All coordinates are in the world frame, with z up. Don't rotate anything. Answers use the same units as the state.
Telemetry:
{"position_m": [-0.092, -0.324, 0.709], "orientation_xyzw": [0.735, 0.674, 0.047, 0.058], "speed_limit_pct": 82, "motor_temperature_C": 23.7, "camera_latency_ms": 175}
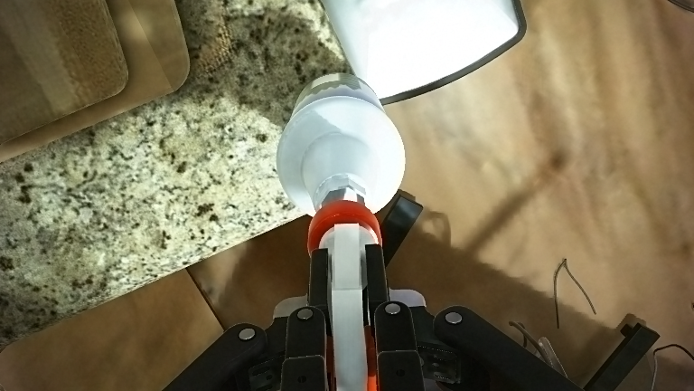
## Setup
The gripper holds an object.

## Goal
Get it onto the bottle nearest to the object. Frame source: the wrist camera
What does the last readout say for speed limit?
82%
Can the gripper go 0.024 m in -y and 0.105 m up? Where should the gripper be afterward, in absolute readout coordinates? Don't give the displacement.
[-0.092, -0.348, 0.814]
